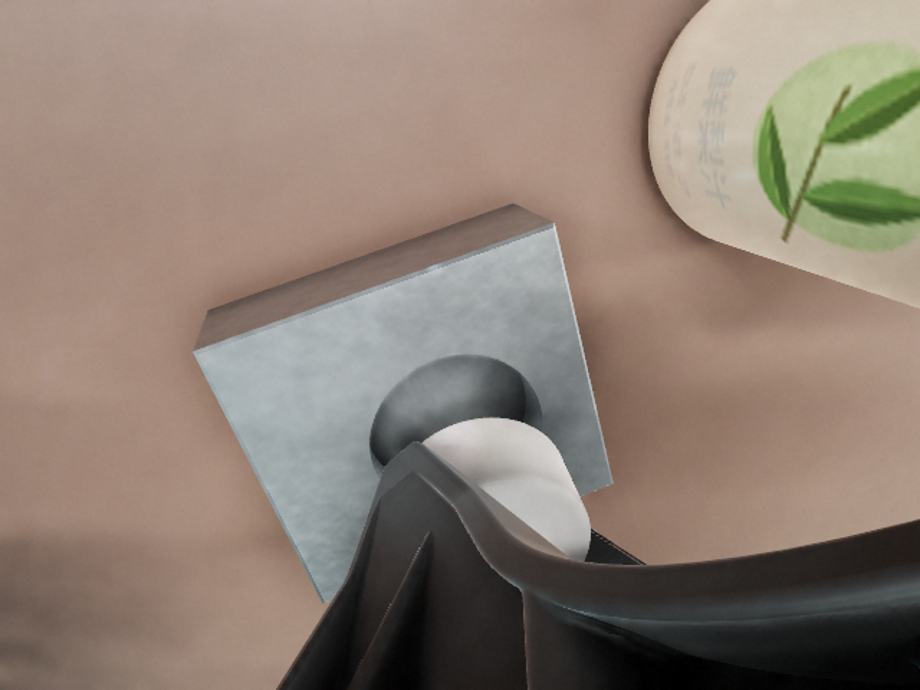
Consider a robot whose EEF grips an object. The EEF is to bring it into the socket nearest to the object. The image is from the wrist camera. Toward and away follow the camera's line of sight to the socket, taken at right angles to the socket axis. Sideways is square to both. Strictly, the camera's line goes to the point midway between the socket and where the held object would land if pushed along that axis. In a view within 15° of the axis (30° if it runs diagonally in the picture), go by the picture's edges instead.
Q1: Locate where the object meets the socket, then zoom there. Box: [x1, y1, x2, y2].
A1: [250, 230, 680, 660]
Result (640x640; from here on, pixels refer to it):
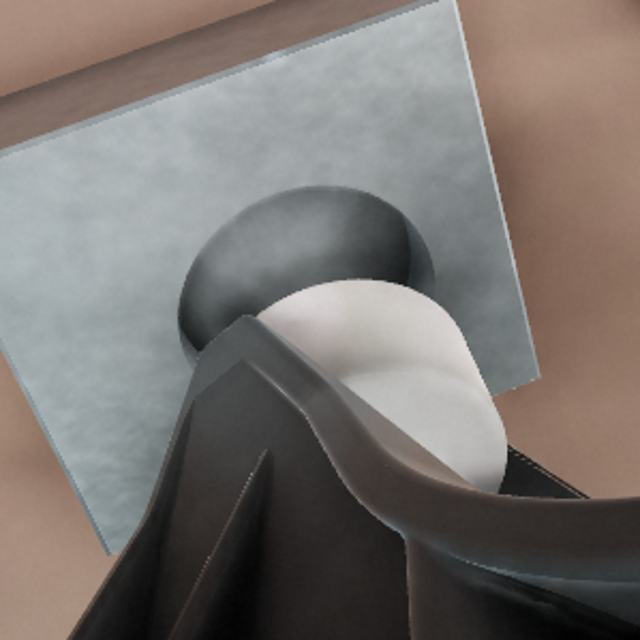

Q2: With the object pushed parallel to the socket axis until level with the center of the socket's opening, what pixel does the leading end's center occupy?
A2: (328,356)

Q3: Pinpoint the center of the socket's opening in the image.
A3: (310,308)

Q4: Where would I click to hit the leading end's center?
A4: (342,386)

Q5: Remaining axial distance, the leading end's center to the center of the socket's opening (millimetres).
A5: 8.6 mm

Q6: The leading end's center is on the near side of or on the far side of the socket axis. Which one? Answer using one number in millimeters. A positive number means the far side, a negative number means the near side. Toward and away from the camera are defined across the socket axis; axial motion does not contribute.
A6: 9.4

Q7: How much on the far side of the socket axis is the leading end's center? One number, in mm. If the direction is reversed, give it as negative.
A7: 9.4

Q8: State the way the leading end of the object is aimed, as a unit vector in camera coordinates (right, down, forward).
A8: [-0.16, -0.46, 0.87]

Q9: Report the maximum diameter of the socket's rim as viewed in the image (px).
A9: 265 px

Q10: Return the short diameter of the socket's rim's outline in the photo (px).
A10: 225 px

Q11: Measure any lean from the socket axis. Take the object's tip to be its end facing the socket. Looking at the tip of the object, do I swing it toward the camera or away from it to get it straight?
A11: Away

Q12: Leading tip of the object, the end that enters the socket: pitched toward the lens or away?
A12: Toward the lens

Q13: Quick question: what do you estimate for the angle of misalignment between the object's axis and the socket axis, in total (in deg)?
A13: 8°
